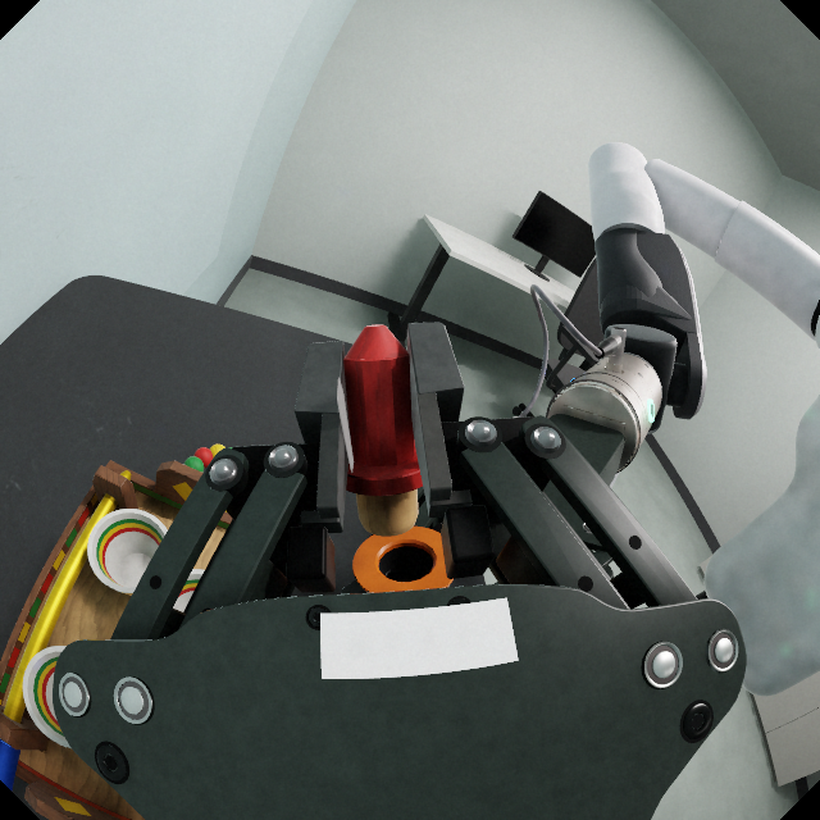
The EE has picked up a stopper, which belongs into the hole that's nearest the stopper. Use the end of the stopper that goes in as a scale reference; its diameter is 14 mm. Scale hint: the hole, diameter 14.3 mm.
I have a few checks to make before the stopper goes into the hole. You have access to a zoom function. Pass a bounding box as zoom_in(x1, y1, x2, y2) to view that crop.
zoom_in(200, 290, 560, 650)
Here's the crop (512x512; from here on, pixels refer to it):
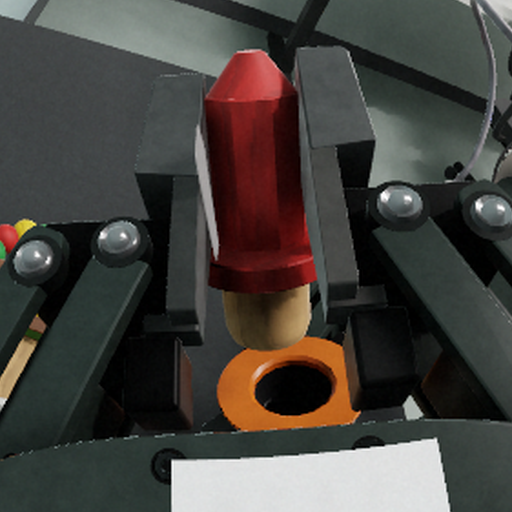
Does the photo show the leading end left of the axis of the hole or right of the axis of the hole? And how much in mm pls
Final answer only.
Left, 3.1 mm
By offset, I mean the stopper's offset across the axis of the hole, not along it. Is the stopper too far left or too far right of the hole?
left
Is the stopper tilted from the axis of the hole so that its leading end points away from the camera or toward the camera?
Toward
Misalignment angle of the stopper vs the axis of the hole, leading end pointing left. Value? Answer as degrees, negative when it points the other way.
+1
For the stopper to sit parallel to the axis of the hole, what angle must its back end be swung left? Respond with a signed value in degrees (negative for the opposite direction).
+1
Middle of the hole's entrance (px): (292, 384)
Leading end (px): (269, 330)
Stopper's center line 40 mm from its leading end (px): (251, 89)
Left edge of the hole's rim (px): (251, 387)
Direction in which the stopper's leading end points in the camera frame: [0.04, 0.95, 0.29]
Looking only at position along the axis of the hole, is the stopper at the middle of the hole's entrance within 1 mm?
No
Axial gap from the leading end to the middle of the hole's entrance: 13.3 mm
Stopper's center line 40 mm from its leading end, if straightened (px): (244, 95)
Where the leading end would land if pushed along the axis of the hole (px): (275, 385)
